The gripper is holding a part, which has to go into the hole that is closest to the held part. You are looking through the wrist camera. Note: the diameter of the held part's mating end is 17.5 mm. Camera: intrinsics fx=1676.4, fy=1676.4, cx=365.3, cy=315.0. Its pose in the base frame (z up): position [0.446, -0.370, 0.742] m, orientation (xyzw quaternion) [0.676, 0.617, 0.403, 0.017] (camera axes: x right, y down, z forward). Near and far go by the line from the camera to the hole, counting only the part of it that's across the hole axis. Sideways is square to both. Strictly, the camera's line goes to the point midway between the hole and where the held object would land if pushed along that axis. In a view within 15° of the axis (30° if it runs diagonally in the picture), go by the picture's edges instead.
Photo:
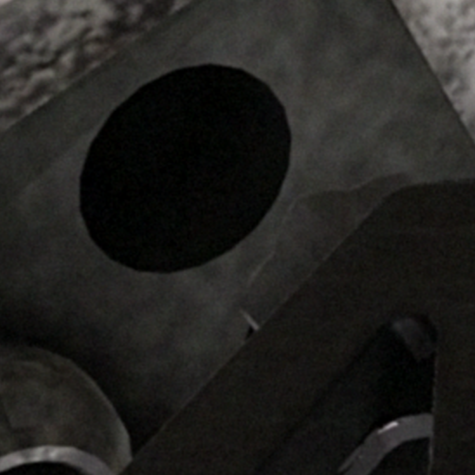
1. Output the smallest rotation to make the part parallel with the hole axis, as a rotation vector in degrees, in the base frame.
[1, 1, 0]
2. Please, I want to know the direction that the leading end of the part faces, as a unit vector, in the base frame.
[0.02, -0.02, -1.00]
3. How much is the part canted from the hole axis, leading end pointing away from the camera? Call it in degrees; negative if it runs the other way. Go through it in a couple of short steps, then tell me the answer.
If it were straight, the part would be seen about 46° from end-on
It's seen about 46° from end-on
Its tail end leans 46 - 46 = 0°
Answer: 0
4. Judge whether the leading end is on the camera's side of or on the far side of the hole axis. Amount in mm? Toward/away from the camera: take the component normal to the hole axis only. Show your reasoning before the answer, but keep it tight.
Leading end at (340, 272), hole at (187, 171)
Gap along the axis ≈ 17.6 mm
Pushed straight in, it lands at (227, 161)
Its miss has a component of 21.4 px away from the camera
Scale that way ≈ 9.72 px/mm
Offset = 21.4 / 9.72 = 2.2 mm
Answer: 2.2 mm to the far side
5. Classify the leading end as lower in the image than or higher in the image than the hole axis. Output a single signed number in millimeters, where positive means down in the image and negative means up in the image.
-2.7
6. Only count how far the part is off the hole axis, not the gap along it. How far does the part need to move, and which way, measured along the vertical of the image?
2.7 mm toward the bottom
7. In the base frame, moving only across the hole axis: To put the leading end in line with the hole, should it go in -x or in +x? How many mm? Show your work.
Move down in the image ≈ 2.7 mm, along [0.64, -0.77, 0.00]
Move away from the camera ≈ -2.2 mm, along [0.77, 0.64, 0.00]
x: 2.7 × 0.64 + -2.2 × 0.77 = 0.0 mm
Answer: 0.0 mm
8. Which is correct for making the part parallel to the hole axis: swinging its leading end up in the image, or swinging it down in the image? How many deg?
2 degrees up
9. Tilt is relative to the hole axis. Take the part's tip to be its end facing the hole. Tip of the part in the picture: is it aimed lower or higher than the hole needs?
lower
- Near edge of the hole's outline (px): (118, 103)
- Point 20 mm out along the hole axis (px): (315, 301)
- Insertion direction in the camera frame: [-0.52, -0.52, 0.68]
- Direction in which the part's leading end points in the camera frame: [-0.54, -0.50, 0.67]
